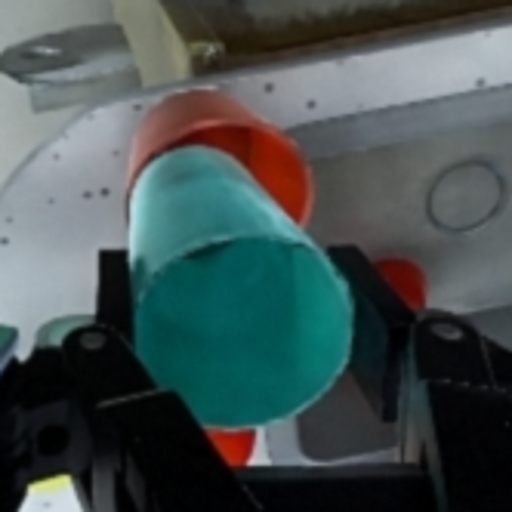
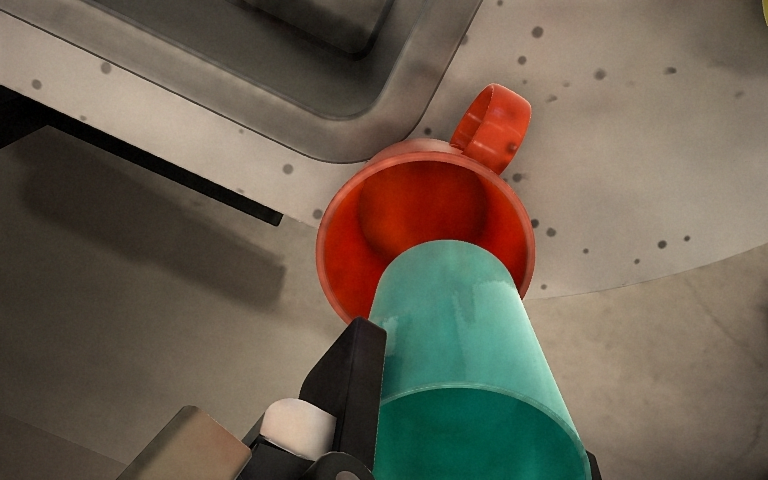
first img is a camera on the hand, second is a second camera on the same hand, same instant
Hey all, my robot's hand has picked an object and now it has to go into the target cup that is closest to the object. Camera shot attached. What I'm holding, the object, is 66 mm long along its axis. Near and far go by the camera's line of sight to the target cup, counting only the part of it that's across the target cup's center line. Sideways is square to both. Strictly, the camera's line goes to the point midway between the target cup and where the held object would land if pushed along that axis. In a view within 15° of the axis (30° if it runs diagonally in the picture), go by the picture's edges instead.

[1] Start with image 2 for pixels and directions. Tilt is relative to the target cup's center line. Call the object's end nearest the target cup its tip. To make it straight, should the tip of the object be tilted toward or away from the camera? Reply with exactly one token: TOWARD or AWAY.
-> AWAY

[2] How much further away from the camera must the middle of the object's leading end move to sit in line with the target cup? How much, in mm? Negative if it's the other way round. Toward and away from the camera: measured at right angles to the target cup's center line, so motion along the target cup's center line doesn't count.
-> -10.0

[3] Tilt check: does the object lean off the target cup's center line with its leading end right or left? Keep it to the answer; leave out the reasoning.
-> right

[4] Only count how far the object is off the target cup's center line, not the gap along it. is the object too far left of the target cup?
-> no

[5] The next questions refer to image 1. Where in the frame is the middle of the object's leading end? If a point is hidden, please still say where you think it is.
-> (192, 203)

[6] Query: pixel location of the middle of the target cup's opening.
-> (221, 205)

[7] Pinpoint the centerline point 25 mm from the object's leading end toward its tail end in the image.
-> (207, 243)

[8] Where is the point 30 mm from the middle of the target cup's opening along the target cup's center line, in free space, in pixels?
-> (246, 262)

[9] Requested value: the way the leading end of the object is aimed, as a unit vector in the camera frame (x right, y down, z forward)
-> [-0.05, -0.33, 0.94]

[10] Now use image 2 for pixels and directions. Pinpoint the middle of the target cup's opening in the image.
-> (424, 259)

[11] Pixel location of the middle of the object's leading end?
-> (445, 300)

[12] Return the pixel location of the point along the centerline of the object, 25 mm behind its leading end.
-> (448, 357)

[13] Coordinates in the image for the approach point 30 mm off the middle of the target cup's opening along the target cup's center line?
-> (428, 312)

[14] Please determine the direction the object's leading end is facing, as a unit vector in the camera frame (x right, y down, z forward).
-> [0.05, -0.46, 0.89]

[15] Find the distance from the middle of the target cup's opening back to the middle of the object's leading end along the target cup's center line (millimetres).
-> 5.1

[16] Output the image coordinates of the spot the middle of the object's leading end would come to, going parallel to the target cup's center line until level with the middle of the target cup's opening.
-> (444, 291)

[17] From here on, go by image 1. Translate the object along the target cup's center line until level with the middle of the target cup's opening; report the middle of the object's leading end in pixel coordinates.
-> (189, 194)

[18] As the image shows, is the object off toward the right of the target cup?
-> No
